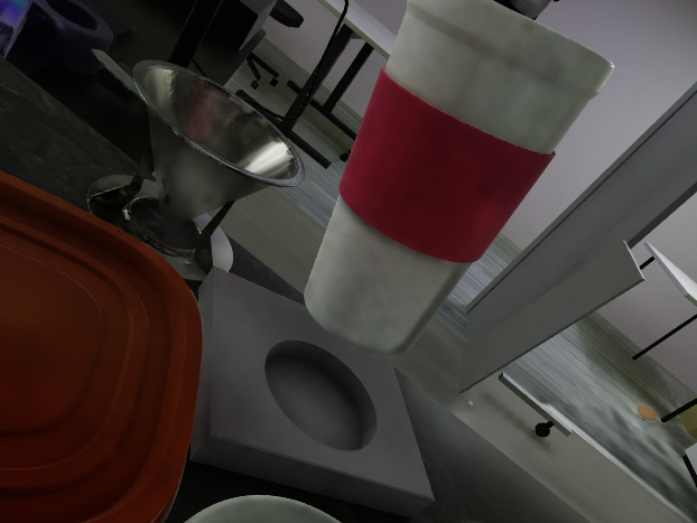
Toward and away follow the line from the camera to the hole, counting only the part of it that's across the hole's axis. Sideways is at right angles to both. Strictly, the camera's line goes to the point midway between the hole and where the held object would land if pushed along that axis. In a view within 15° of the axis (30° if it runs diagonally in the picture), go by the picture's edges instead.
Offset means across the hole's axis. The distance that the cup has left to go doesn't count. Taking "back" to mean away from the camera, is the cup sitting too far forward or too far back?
too far back
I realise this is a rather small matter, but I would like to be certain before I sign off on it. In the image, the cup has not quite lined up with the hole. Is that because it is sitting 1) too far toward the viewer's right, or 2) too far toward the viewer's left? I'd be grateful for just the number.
2
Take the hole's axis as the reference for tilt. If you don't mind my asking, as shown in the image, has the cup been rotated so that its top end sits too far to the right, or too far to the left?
Its top end sits 12° too far to the left.
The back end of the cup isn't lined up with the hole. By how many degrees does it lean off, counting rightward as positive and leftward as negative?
-12°
